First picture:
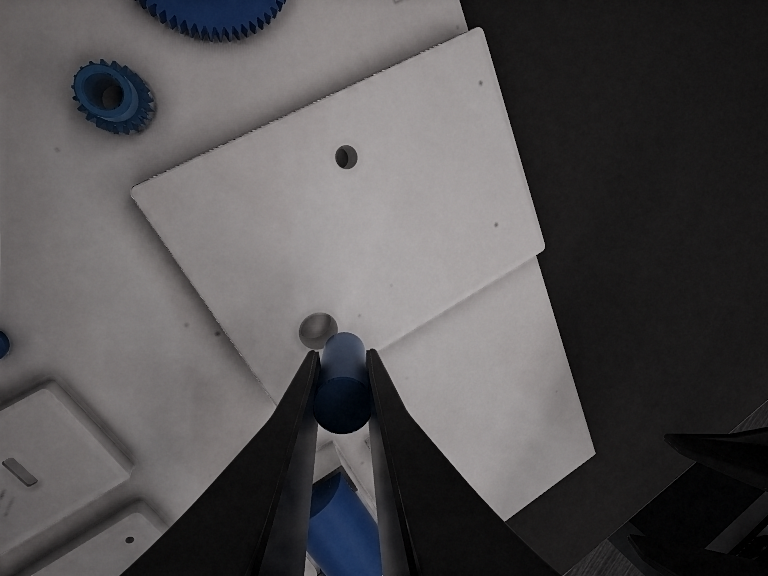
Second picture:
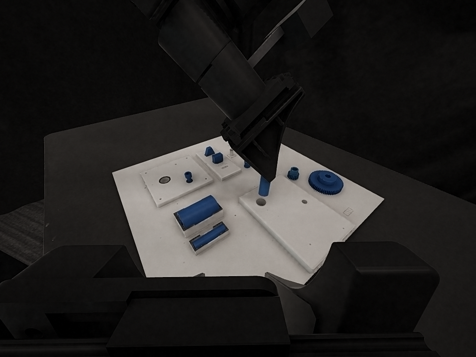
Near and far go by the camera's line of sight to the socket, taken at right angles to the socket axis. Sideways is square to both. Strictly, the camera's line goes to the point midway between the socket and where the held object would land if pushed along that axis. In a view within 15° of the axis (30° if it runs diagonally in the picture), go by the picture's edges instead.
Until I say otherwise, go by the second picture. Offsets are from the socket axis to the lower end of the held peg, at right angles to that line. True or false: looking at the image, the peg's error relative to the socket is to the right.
True
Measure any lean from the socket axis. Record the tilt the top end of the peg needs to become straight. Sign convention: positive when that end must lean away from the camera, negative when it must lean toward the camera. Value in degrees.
-16°
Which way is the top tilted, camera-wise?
Away from the camera.
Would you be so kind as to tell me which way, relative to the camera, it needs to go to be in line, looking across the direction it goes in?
Away from the camera
